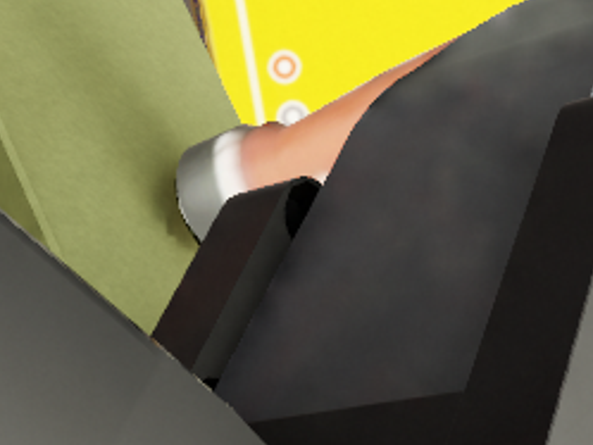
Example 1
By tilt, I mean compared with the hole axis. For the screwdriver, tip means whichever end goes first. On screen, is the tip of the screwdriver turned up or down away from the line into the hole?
up

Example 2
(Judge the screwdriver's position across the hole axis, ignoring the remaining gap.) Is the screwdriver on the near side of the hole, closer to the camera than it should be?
Yes

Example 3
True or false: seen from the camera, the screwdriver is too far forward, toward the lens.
True

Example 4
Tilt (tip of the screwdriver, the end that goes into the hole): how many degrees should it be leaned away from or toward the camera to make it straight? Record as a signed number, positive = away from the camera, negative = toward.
-5°

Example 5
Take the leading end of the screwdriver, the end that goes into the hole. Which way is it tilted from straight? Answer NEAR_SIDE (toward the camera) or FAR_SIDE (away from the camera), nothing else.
FAR_SIDE

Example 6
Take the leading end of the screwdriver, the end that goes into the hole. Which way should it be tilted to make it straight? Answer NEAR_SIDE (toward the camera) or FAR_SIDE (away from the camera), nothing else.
NEAR_SIDE
